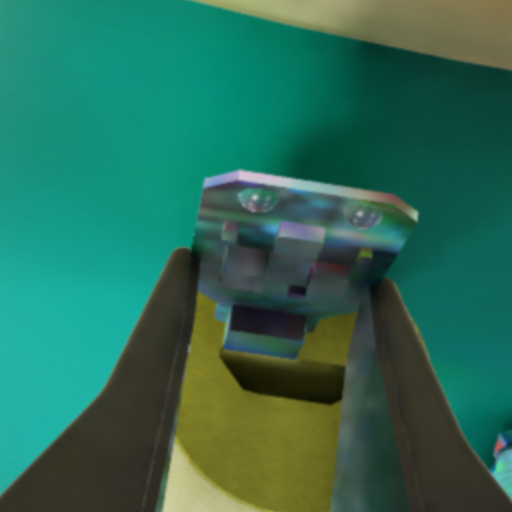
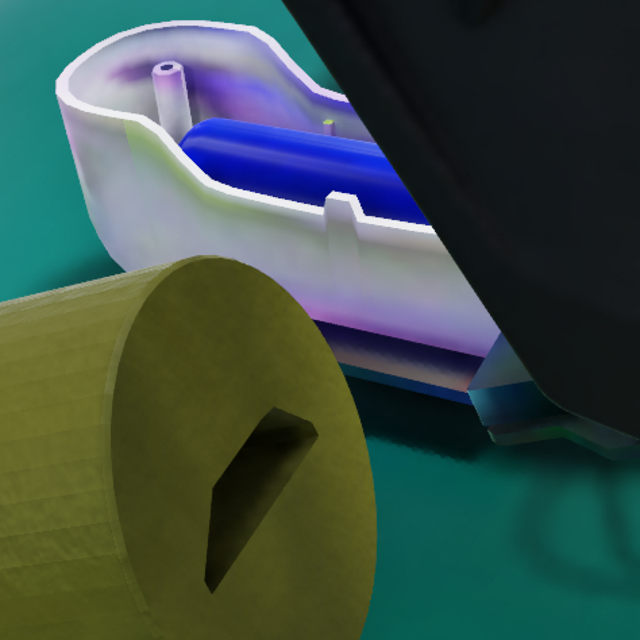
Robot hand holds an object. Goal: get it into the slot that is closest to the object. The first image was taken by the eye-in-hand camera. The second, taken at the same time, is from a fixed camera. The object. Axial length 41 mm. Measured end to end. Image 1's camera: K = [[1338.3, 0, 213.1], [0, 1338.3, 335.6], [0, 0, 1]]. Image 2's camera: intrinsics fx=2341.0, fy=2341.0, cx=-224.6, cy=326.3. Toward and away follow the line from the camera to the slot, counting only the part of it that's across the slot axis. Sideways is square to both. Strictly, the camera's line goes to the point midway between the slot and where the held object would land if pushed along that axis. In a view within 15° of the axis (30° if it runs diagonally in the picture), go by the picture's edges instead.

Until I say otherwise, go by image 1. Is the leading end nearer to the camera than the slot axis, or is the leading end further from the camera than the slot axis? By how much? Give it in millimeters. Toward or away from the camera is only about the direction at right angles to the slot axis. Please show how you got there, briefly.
Image 1: leading end at (261, 337), slot at (298, 379)
Image 2: leading end at (494, 382), slot at (252, 483)
Let g be the gap along the axis, d the offset away from image 1's camera, and s the offset to the right in image 1
s ≈ -6.6 mm
In image 1 it looks 2.0 mm out along the axis: 0.3 g + 0.95 d + 0.06 s = 2.0
In image 2 it looks 19.1 mm out along the axis: 0.84 g + 0.1 d - 0.54 s = 19.1
Solving: g = 18.9 mm, d = -3.4 mm
Answer: 3.4 mm nearer
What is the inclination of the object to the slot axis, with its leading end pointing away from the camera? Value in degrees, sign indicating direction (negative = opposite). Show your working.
Leading end at (261, 337)
30 mm back along its center line: (297, 245)
If it were straight, that would be at (299, 249)
The difference has a component of 2.4 px further from the camera
At about 9.32 px/mm, that's 2.4 / 9.32 = 0.3 mm
Its tail end leans asin(0.3 / 30) = 1° that way, so its leading end points nearer to the camera
Answer: -1
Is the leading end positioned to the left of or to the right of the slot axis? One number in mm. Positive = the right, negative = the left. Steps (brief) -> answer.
Leading end at (261, 337), slot at (298, 379)
Gap along the axis ≈ 19.1 mm
Pushed straight in, it lands at (242, 379)
Its miss has a component of 49.3 px to the left
Scale that way ≈ 7.45 px/mm
Offset = 49.3 / 7.45 = 6.6 mm
Answer: -6.6
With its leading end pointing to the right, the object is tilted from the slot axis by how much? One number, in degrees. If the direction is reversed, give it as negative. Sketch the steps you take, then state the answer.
Leading end at (261, 337)
30 mm back along its center line: (297, 245)
If it were straight, that would be at (299, 249)
The difference has a component of 3.9 px to the left
At about 10.06 px/mm, that's 3.9 / 10.06 = 0.4 mm
Its tail end leans asin(0.4 / 30) = 1° that way, so its leading end points to the right
Answer: 1
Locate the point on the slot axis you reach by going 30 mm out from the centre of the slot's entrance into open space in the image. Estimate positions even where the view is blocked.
(339, 309)
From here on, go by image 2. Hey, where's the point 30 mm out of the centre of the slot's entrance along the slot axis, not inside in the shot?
(608, 428)
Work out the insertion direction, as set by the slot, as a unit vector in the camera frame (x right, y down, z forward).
[-0.70, 0.18, 0.69]
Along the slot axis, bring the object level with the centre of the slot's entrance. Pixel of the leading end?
(282, 419)
